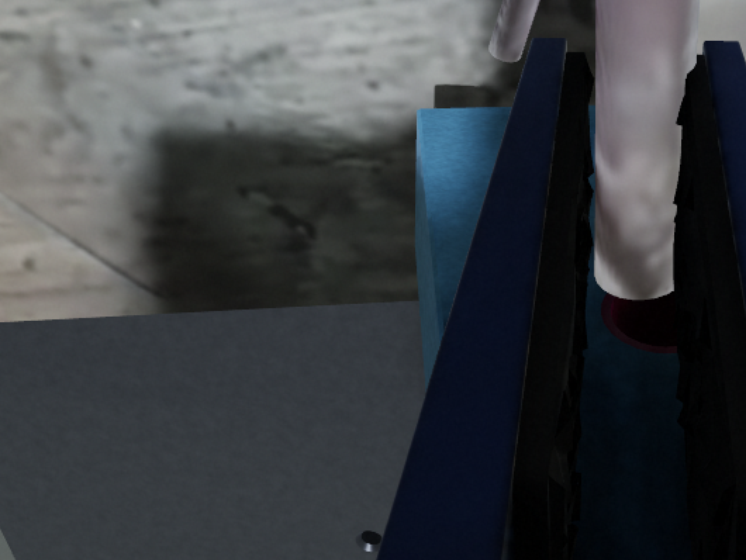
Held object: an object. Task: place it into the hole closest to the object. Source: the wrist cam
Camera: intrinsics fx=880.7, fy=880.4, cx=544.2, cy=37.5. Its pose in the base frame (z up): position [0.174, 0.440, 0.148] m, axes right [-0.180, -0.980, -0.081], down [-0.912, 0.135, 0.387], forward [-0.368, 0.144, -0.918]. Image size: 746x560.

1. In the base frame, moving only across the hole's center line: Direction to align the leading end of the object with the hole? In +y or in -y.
-y
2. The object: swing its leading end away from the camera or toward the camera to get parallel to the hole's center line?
toward
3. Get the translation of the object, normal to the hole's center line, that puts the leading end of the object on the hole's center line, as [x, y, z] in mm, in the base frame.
[-0.7, -2.9, 0.2]
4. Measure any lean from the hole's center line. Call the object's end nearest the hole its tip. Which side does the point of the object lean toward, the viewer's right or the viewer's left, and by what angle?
The viewer's right, 5°
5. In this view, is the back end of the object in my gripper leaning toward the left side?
Yes
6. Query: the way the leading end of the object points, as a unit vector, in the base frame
[-0.99, 0.16, -0.02]
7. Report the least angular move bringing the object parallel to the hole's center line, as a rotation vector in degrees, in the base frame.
[0, 1, -5]
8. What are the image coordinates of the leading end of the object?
(639, 273)
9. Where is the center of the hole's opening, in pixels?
(659, 314)
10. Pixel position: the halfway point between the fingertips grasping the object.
(631, 148)
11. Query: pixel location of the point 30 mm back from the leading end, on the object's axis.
(646, 33)
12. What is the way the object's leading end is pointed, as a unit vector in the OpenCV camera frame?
[0.02, 0.91, 0.40]
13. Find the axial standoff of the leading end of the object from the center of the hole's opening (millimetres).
5.4 mm
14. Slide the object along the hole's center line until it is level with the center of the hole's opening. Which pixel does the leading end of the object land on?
(634, 310)
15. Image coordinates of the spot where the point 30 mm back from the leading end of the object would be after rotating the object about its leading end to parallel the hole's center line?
(672, 32)
